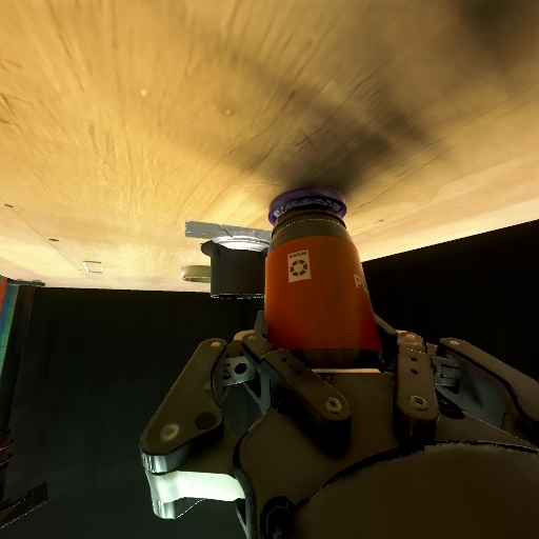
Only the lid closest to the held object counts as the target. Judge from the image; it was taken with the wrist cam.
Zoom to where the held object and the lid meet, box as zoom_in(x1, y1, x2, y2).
zoom_in(140, 100, 430, 390)
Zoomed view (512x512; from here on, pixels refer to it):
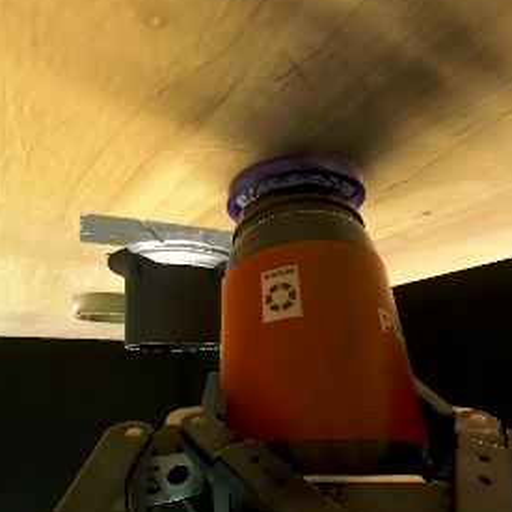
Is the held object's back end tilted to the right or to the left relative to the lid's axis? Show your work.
Leading end at (295, 226)
50 mm back along its center line: (305, 318)
If it were straight, that would be at (301, 328)
The difference has a component of 3.8 px to the right
At about 2.28 px/mm, that's 3.8 / 2.28 = 1.7 mm
Its back end leans asin(1.7 / 50) = 2° that way, so its leading end points to the left
Answer: Right
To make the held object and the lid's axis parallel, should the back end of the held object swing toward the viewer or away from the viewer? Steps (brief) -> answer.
If it were straight, the held object would be seen about 68° from end-on
It's seen about 51° from end-on
Its back end leans 68 - 51 = 17° toward the viewer, so its leading end points away from the viewer
Answer: Away
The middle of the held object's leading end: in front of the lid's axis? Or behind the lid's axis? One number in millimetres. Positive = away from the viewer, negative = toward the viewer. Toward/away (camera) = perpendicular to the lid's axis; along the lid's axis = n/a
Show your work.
Leading end at (295, 226), lid at (293, 206)
Gap along the axis ≈ 10.0 mm
Pushed straight in, it lands at (294, 207)
Its miss has a component of 1.4 px away from the viewer
Scale that way ≈ 0.87 px/mm
Offset = 1.4 / 0.87 = 1.6 mm
Answer: 1.6
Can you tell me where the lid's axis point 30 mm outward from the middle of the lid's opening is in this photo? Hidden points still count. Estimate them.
(297, 264)
